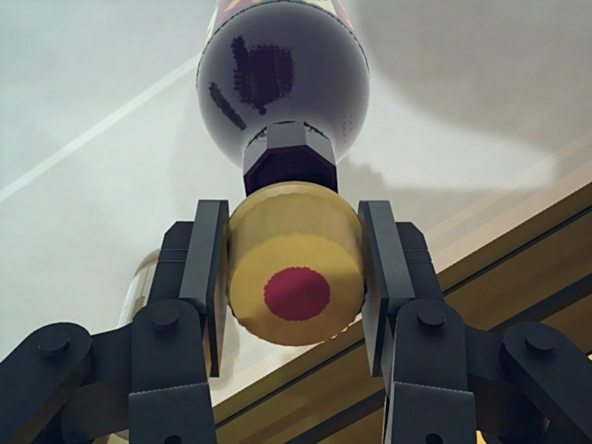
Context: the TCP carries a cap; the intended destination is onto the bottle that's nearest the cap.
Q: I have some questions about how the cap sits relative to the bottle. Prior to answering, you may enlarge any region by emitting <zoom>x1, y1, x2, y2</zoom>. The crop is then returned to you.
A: <zoom>170, 100, 410, 340</zoom>
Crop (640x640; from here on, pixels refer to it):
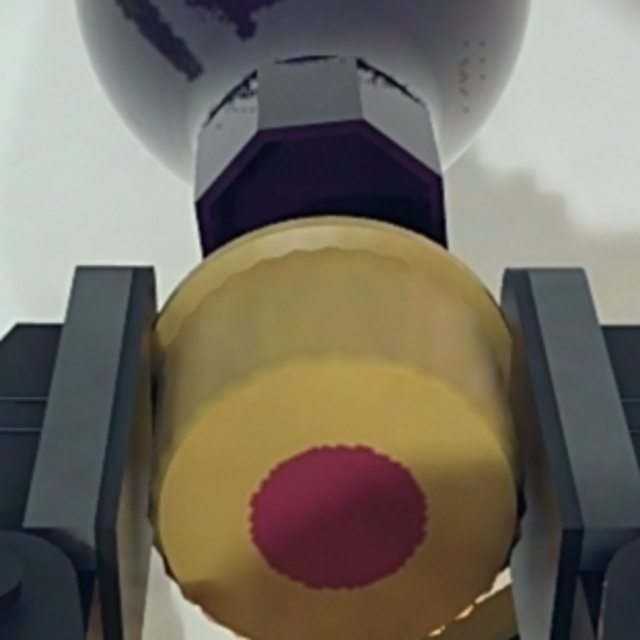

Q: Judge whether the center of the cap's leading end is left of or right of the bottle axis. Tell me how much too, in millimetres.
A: 0 mm

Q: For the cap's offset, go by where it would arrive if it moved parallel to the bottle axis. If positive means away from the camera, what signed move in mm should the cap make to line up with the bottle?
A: -2 mm

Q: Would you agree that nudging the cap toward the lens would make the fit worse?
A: No
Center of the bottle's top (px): (323, 237)
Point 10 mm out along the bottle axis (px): (326, 286)
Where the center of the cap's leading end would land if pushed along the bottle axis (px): (322, 260)
